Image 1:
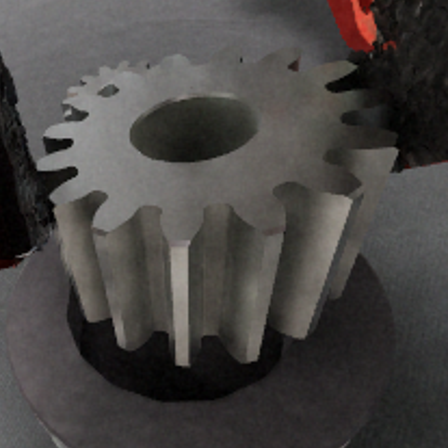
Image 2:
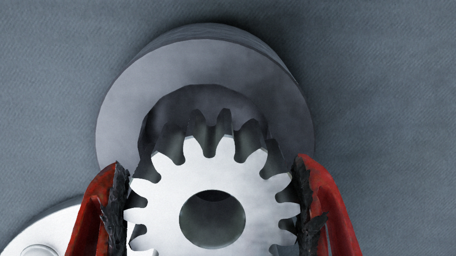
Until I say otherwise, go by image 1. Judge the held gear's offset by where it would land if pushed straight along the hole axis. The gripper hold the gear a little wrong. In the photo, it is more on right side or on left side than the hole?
Right side
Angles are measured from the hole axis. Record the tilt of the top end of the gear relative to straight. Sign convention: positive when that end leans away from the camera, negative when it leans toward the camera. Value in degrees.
3°
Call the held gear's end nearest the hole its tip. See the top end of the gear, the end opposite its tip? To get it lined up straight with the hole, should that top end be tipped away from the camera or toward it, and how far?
Toward the camera, 3 degrees.
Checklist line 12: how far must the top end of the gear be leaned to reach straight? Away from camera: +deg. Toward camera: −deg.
-3°
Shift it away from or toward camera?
Away
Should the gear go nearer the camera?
No
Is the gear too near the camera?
Yes
